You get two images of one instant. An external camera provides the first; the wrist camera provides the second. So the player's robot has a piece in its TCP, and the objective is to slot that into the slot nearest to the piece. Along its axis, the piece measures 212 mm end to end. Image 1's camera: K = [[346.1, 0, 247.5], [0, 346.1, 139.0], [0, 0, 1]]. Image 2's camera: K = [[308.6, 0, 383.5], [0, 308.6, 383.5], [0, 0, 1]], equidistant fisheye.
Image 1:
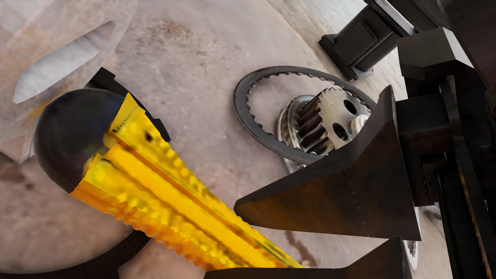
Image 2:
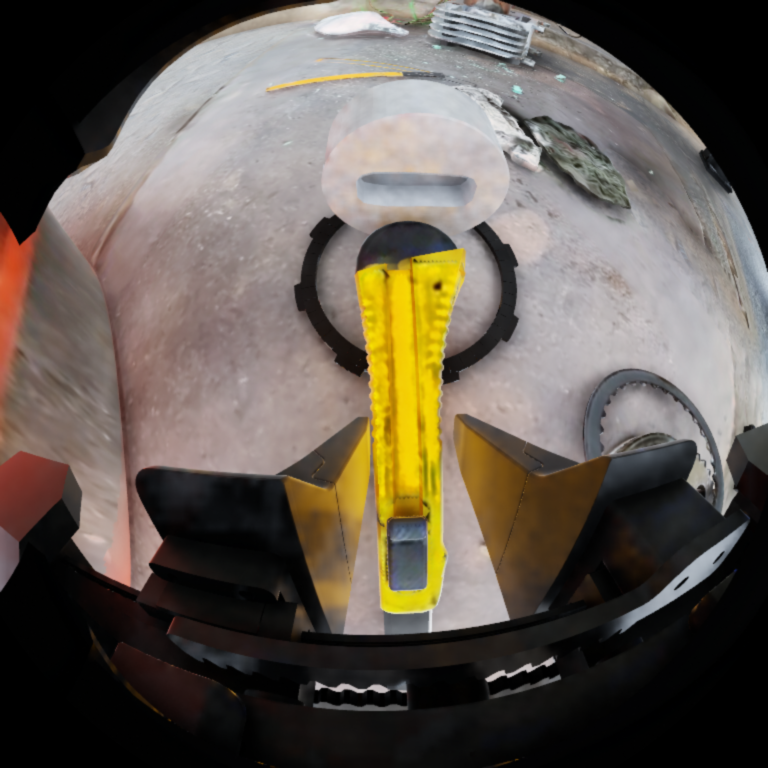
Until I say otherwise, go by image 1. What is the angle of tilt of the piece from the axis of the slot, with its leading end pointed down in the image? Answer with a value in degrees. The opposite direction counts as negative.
-1
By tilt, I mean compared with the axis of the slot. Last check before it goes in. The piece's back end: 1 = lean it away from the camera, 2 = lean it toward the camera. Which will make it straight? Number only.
2
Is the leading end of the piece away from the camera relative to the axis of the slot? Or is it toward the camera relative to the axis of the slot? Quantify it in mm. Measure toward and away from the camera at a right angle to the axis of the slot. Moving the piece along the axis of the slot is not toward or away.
away, 15 mm
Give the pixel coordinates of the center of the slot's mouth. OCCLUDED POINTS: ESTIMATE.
(70, 58)
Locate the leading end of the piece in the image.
(51, 103)
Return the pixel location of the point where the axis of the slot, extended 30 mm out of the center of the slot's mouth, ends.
(149, 119)
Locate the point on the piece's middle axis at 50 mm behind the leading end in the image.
(167, 190)
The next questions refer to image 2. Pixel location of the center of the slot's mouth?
(416, 190)
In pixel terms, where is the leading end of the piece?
(407, 225)
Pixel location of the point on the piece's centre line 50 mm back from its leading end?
(414, 338)
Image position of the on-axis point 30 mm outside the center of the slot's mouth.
(422, 256)
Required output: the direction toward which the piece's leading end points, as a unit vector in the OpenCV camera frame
[-0.03, -0.99, 0.11]
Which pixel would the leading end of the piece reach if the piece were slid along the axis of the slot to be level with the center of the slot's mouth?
(406, 224)
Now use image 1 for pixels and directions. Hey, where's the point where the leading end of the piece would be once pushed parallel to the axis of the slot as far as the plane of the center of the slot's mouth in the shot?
(50, 102)
